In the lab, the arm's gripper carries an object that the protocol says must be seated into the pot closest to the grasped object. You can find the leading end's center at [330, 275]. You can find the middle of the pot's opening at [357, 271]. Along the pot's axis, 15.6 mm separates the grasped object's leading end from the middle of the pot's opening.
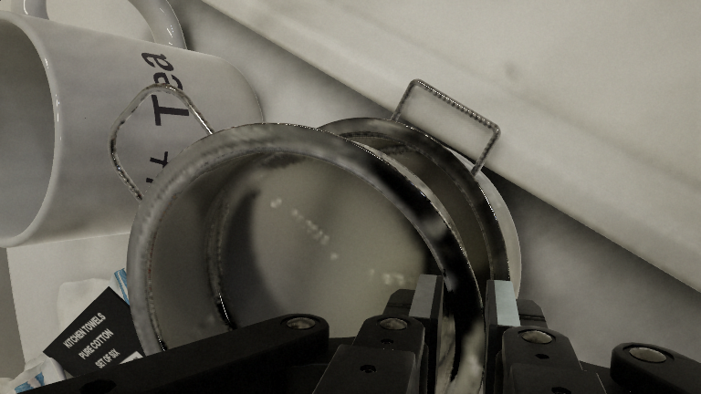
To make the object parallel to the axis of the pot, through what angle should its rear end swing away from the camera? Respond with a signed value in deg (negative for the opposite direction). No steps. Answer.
8

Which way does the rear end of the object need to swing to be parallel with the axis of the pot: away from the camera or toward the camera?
Away
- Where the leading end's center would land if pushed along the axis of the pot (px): [357, 267]
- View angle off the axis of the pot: 34 degrees

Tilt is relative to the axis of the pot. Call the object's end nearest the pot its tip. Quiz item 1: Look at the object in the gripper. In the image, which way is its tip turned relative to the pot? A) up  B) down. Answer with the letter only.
A
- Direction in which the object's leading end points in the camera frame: [0.35, -0.24, 0.91]
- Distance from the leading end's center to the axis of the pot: 1.2 mm
